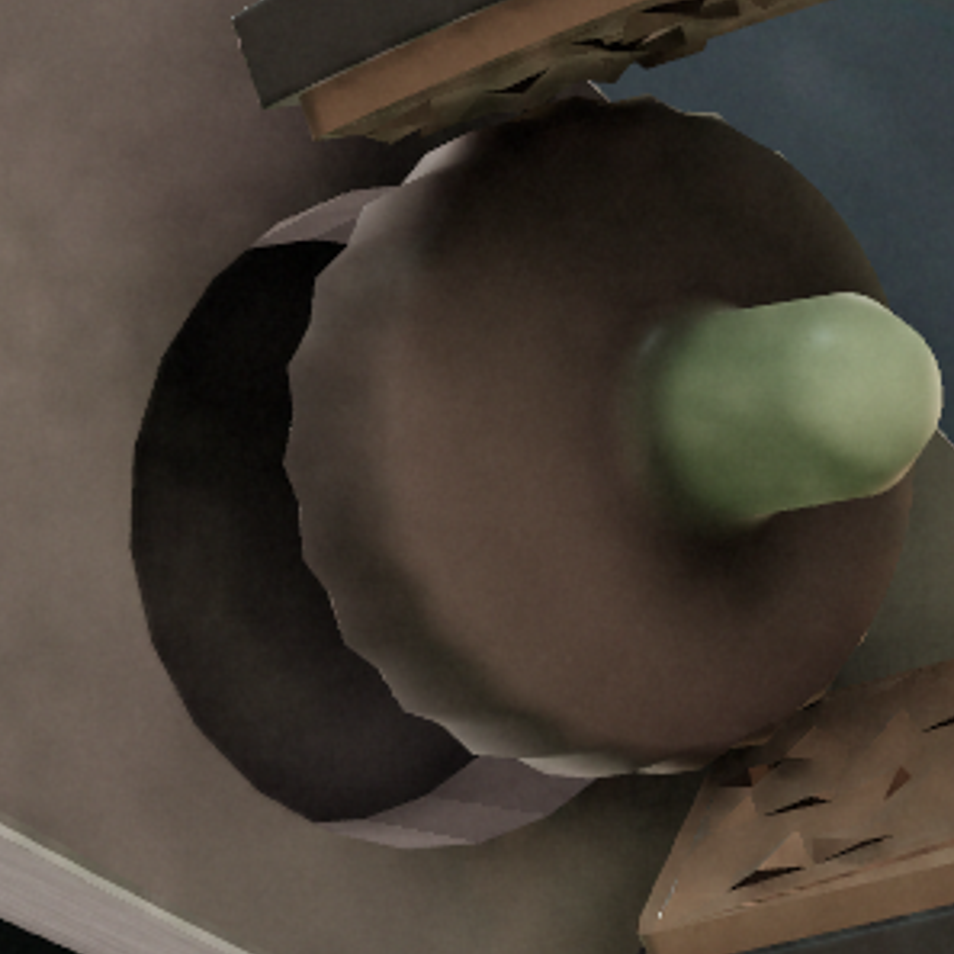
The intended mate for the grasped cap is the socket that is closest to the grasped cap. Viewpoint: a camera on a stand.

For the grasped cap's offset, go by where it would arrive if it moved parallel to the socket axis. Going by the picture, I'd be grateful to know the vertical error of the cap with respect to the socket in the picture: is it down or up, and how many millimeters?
Up, 2.5 mm
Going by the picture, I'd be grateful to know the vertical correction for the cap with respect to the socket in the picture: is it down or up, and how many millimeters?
Down, 2.5 mm
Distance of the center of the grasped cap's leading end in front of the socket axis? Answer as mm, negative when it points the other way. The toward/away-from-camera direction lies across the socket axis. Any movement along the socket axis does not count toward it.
-6.1
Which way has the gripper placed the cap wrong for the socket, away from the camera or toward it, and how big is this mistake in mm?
Away from the camera, 6.1 mm.
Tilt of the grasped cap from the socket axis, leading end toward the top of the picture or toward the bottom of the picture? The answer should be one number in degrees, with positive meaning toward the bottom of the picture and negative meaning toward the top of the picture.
+0.8
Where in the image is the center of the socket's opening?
(446, 512)
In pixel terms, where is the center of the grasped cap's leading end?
(575, 444)
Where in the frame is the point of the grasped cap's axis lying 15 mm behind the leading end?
(753, 411)
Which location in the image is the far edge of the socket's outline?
(703, 470)
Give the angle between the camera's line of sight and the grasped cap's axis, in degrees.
34.8 degrees
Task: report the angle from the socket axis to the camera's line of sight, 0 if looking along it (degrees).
29.6 degrees
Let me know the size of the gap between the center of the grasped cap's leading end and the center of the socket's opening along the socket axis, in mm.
4.4 mm
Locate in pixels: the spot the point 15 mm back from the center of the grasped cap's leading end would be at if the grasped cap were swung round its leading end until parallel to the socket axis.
(752, 416)
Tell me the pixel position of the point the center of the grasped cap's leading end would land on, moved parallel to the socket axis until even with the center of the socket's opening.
(532, 452)
